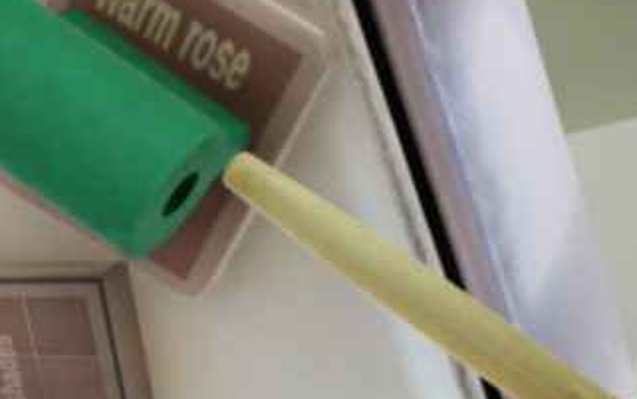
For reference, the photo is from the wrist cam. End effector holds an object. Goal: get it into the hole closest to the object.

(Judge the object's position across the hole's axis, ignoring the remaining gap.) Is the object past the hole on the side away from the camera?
No
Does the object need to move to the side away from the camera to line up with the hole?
Yes
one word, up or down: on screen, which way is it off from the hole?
up
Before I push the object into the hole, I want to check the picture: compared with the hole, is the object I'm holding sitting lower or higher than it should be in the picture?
higher
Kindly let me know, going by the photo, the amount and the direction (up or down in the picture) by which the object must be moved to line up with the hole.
Down, 9.5 mm
